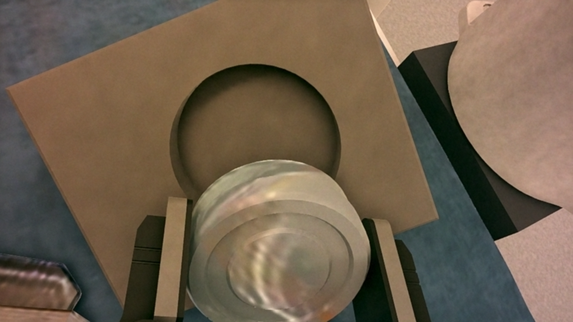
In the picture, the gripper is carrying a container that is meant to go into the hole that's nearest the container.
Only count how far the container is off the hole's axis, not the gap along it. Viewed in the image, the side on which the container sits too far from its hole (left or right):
Right
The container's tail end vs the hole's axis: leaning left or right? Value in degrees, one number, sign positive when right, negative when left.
9
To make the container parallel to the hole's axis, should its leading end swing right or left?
Right
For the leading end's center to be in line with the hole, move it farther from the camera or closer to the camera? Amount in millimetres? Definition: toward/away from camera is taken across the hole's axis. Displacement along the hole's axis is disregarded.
20 mm closer
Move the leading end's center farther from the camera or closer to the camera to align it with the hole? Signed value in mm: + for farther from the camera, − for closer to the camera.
-20
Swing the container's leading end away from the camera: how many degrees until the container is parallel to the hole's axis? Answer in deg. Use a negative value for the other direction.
14
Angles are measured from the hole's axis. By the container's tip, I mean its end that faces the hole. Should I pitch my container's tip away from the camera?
Yes.
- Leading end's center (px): (271, 226)
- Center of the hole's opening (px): (255, 150)
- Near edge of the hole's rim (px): (263, 64)
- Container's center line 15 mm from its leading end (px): (277, 258)
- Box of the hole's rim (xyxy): [169, 64, 340, 230]
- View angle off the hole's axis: 14 degrees
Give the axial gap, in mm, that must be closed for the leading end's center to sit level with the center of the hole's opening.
Unclear when looking along the axis: probably 12 to 30 mm. A side view would help.
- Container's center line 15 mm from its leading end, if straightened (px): (270, 246)
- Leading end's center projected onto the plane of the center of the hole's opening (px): (271, 210)
